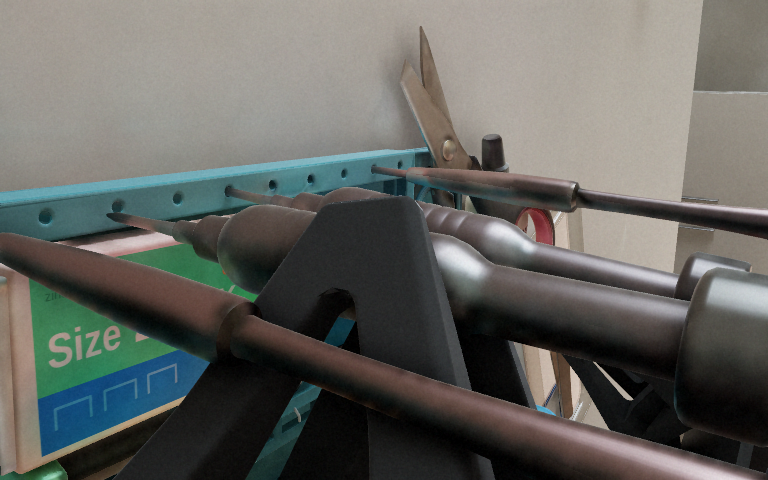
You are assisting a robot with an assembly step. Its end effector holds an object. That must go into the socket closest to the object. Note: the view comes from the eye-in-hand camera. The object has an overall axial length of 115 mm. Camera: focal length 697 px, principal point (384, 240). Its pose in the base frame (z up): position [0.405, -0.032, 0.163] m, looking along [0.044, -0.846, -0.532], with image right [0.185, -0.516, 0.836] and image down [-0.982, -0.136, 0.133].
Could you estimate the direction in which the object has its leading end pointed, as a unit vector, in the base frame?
[0.02, 0.00, -1.00]
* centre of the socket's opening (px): (118, 207)
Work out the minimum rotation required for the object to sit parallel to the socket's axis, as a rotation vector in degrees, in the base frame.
[0, 1, 0]
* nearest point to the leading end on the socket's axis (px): (122, 208)
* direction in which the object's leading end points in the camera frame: [-0.83, -0.16, 0.53]
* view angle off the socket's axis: 37°
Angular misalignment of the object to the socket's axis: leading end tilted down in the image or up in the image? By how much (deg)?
up, 1°
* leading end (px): (107, 215)
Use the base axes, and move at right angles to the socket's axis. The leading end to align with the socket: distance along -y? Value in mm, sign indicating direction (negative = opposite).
3.0
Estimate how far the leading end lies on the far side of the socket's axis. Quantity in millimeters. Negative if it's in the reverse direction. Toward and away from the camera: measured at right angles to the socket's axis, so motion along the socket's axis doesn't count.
-3.0
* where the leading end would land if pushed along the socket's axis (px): (103, 214)
